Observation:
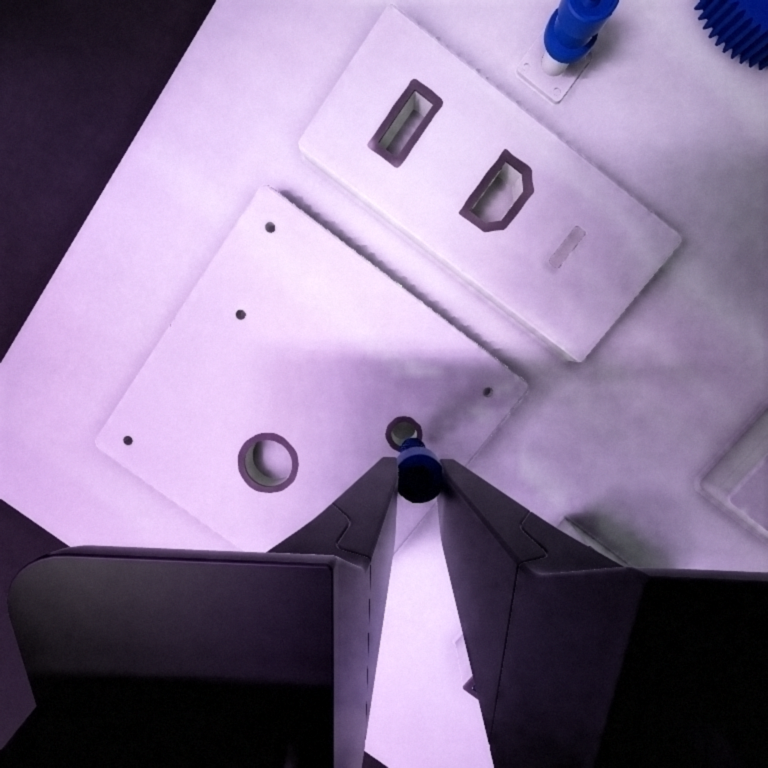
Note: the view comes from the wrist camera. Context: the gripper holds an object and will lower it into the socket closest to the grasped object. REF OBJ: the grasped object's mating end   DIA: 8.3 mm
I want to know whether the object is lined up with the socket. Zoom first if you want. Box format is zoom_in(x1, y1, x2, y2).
zoom_in(340, 390, 450, 500)
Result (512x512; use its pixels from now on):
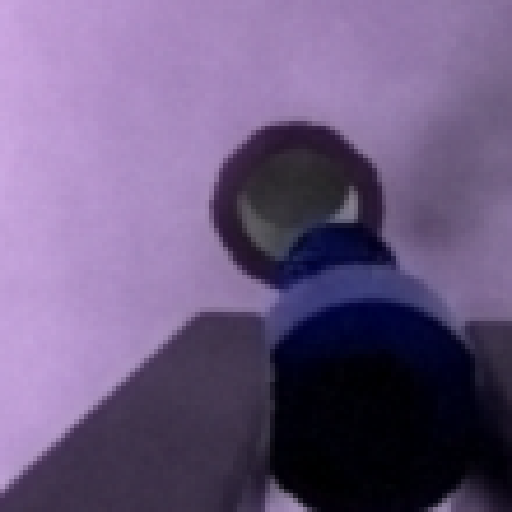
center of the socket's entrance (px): [298, 208]
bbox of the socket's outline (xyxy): [238, 150, 357, 266]
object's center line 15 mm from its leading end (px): [353, 342]
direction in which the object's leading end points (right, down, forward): [0.01, -0.10, 1.00]
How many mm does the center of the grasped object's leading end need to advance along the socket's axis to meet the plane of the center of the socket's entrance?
Unclear from nearly end-on: probably 0 to 11 mm. A side view would help.
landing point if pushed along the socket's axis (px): [335, 247]
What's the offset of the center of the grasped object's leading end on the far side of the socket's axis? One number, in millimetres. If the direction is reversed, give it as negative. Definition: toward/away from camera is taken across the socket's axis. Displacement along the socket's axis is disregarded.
+3.2
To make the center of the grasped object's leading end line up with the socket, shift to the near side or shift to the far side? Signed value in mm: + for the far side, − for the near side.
-3.2
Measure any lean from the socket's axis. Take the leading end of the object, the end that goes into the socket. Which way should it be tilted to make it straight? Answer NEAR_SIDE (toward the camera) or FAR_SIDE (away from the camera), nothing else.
NEAR_SIDE
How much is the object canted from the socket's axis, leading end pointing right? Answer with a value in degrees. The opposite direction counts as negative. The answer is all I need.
-1.8
